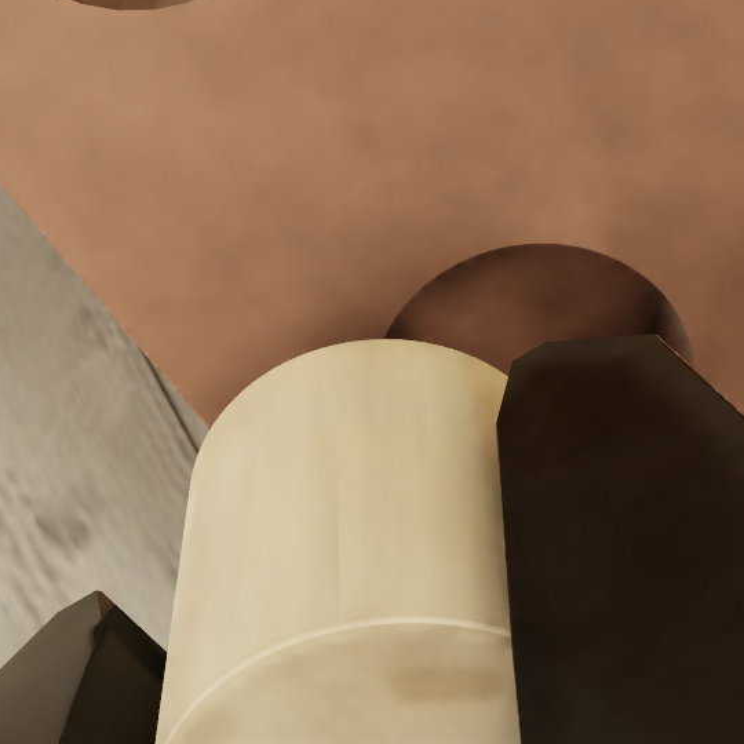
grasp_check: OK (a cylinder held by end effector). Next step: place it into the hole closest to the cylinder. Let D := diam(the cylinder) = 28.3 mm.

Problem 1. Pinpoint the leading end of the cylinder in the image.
[381, 501]
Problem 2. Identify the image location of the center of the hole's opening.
[533, 390]
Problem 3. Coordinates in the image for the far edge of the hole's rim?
[545, 522]
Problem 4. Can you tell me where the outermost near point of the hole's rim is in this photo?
[519, 244]
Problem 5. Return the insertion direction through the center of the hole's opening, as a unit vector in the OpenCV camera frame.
[0.00, -0.44, 0.90]
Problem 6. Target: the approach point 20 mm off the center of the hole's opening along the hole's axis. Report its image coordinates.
[560, 517]
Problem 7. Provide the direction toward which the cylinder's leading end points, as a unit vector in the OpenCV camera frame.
[-0.03, -0.47, 0.88]
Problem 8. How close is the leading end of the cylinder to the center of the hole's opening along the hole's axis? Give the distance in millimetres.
24 mm
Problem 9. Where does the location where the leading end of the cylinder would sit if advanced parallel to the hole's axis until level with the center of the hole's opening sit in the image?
[377, 349]
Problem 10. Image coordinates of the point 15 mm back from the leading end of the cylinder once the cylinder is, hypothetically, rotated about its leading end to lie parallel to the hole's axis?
[383, 632]
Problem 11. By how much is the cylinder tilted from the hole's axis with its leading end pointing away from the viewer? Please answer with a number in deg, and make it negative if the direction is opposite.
-2
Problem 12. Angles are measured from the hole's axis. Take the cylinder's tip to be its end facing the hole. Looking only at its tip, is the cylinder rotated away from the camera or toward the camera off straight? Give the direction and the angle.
Toward the camera, 2°
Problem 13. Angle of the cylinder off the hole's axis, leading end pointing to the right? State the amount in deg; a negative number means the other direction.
-1
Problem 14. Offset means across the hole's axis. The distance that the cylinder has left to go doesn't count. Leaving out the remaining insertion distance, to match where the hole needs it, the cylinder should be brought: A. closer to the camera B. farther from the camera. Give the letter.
B
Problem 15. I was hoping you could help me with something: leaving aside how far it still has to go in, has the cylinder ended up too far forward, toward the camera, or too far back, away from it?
forward
